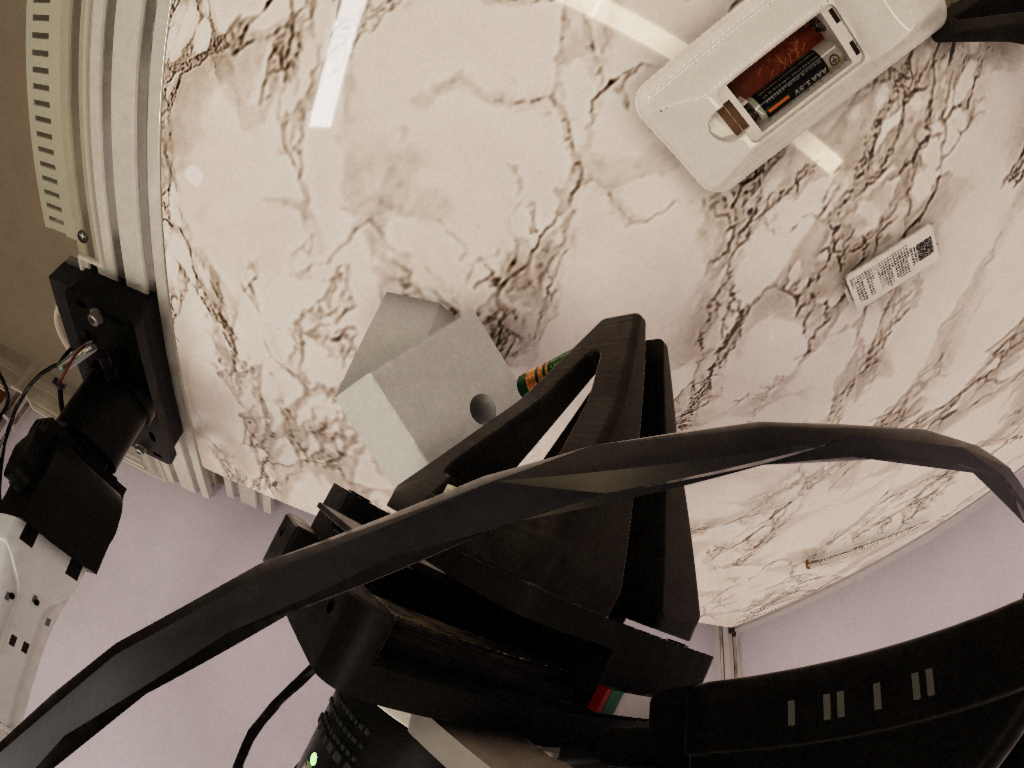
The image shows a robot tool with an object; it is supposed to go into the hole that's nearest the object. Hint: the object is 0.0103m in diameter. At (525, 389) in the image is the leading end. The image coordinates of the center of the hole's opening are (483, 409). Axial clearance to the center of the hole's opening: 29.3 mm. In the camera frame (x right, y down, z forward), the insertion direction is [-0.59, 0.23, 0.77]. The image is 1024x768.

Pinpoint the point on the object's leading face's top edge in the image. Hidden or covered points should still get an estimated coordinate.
(519, 375)

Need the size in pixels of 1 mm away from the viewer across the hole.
2.2

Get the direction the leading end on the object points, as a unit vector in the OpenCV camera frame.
[-0.69, 0.35, 0.63]

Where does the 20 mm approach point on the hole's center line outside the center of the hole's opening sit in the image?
(514, 398)

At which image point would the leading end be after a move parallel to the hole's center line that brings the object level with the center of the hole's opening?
(477, 406)

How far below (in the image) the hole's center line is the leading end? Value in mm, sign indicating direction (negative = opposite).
-1.6

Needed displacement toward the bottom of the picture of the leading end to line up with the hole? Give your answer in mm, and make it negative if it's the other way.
1.6

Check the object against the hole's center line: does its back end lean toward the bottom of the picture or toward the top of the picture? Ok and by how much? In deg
5° up

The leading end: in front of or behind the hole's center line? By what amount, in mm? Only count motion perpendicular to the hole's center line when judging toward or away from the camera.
2.1 mm in front

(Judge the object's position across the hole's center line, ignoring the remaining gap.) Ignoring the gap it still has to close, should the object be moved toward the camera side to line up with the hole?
No

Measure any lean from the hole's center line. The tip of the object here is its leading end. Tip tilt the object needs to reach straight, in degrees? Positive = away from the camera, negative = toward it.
+11°

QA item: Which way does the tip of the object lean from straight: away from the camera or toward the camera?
The tip leans 11° toward the camera.
